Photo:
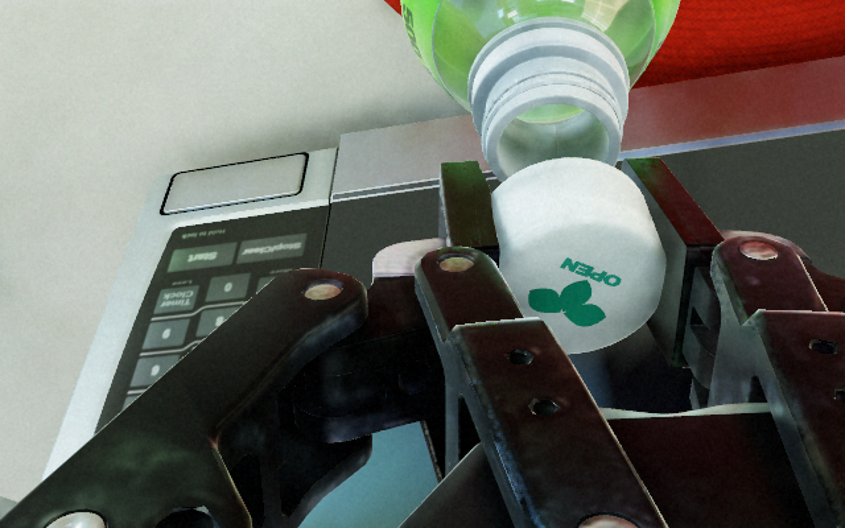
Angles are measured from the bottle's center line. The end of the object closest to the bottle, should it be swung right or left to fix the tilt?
It should be swung right.
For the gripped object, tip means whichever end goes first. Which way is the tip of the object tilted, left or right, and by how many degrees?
Left, 6 degrees
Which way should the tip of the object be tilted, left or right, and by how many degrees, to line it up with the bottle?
Right, 6 degrees
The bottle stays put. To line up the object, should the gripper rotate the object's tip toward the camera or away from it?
Rotate the tip 6° toward the camera.
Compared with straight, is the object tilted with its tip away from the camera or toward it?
It's tilted with its tip away from the camera.
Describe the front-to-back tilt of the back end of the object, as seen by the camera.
Leaning toward the camera
